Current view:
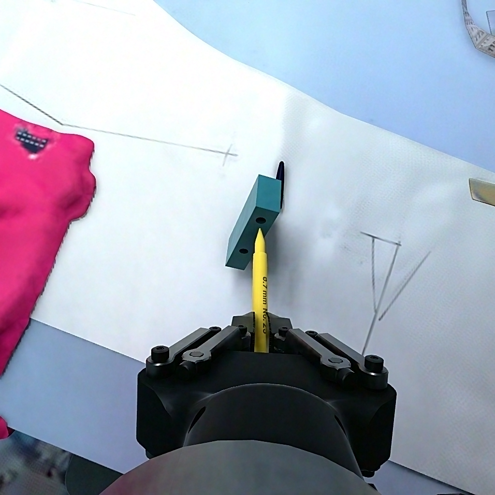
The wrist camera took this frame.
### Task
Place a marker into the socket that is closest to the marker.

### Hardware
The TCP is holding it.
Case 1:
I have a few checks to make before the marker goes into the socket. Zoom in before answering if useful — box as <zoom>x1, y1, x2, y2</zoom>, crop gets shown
<zoom>200, 180, 300, 280</zoom>
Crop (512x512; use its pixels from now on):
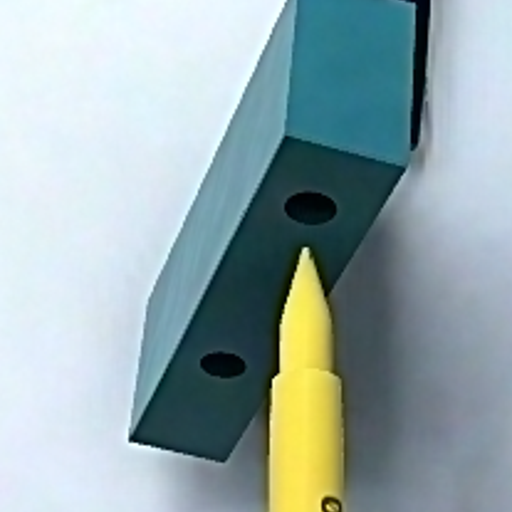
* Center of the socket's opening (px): (310, 208)
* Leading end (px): (306, 246)
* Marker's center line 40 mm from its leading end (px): (306, 500)
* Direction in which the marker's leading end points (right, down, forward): [0.01, -0.92, 0.40]
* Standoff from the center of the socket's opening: 2.4 mm
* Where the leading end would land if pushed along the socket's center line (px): (307, 234)
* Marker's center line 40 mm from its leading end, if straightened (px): (287, 479)
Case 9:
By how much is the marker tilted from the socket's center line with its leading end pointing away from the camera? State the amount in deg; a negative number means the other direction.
-10
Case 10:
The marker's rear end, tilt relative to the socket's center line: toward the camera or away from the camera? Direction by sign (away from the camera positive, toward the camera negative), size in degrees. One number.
+10
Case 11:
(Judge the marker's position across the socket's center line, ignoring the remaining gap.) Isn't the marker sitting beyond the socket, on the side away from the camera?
Yes
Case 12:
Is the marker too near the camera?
No
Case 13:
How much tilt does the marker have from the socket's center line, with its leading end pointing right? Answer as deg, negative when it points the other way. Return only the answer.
-4
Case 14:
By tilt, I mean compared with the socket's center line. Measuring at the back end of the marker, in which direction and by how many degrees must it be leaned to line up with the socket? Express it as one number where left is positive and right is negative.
+4°
